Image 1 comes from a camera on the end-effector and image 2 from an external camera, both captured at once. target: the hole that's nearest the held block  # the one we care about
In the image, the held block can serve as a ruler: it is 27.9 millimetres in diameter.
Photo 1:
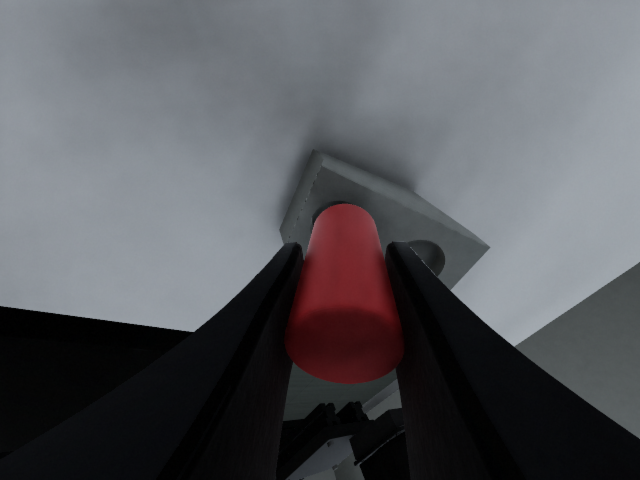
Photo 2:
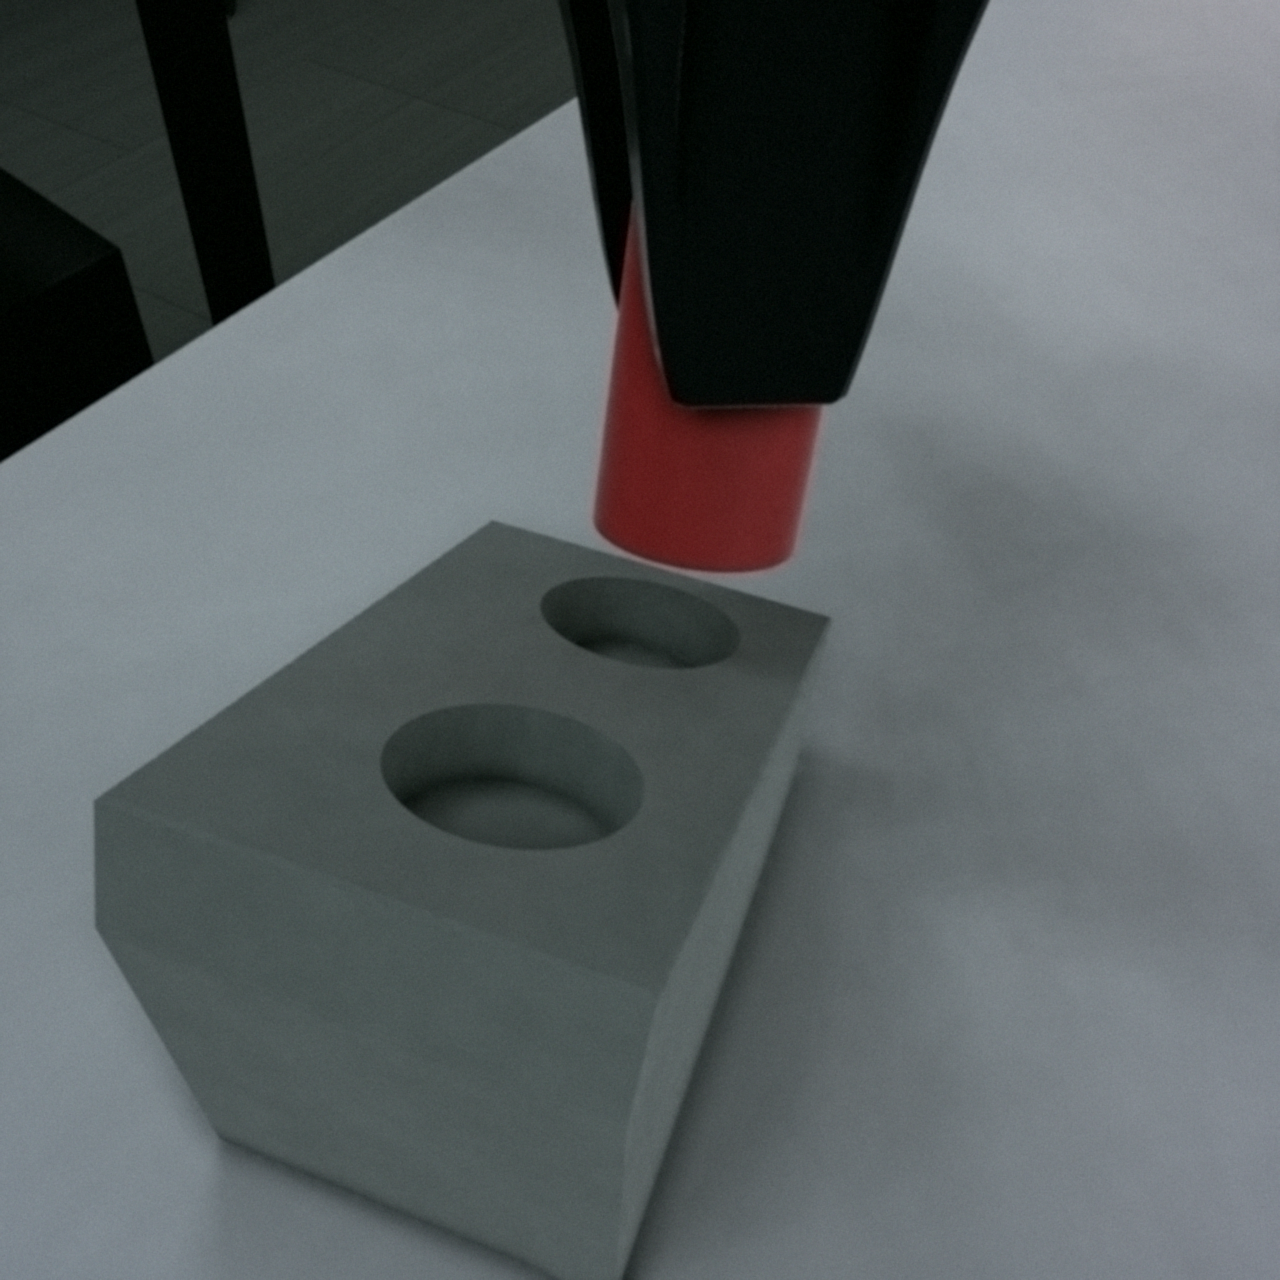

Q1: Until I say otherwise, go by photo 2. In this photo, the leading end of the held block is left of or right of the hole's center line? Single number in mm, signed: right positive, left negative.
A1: 4.8
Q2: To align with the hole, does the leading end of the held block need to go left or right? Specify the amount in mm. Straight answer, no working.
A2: 4.8 mm left
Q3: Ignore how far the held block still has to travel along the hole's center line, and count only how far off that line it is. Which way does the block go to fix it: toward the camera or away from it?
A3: Away from the camera, 1.6 mm.
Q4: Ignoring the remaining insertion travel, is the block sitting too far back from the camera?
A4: No.
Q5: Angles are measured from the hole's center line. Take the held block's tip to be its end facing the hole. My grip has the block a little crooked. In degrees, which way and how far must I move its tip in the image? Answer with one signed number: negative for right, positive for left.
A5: 3°
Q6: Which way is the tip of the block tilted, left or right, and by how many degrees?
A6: Right, 3 degrees
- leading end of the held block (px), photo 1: [344, 232]
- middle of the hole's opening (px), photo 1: [338, 228]
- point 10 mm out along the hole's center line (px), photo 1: [338, 236]
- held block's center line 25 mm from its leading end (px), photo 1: [343, 265]
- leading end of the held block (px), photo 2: [693, 535]
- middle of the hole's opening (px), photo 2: [641, 619]
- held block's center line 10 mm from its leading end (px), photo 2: [704, 464]
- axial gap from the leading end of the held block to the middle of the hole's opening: 14.7 mm
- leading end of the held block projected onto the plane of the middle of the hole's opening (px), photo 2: [673, 631]
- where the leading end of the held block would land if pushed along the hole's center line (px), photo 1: [343, 220]
